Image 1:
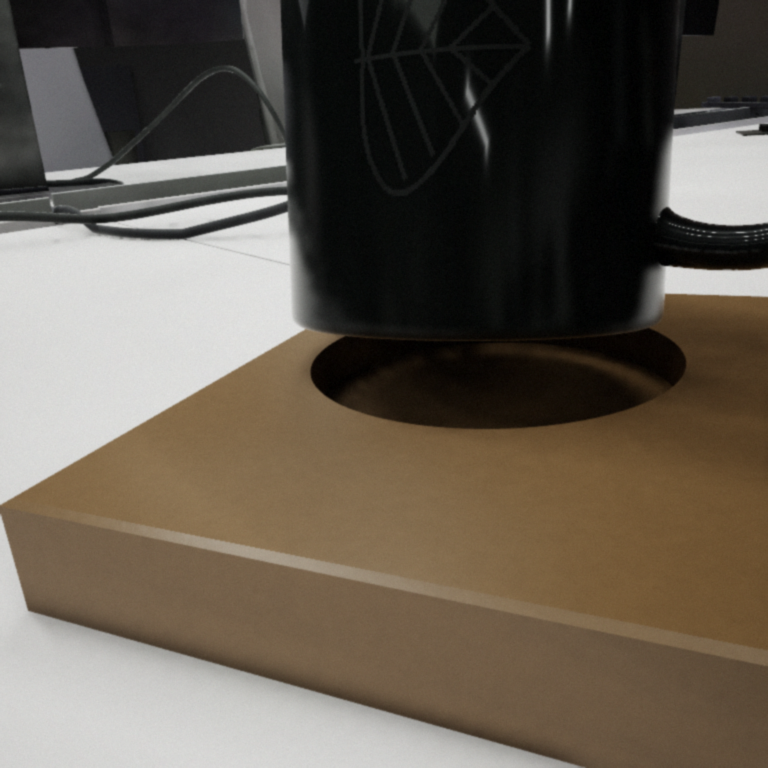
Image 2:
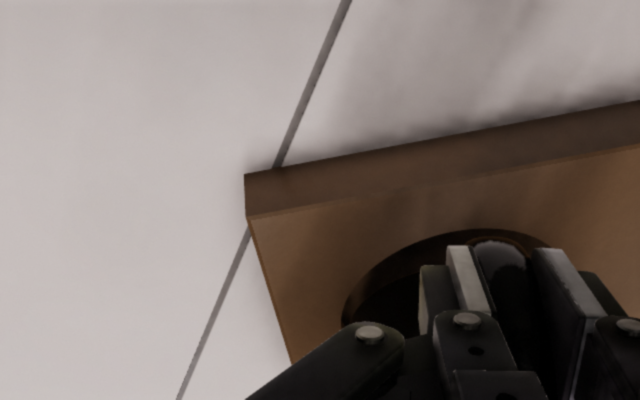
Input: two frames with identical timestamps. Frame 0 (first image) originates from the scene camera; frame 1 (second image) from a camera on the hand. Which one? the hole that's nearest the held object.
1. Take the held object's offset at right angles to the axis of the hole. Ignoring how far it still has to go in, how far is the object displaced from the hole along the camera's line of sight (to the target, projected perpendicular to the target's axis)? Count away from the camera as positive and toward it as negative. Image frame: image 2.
+4.2 mm
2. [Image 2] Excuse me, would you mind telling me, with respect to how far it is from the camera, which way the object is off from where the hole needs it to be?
Too far from the camera
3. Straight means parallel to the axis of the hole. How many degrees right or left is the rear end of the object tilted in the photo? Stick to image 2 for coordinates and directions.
11° left.
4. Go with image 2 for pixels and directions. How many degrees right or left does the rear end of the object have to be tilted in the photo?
11° right.
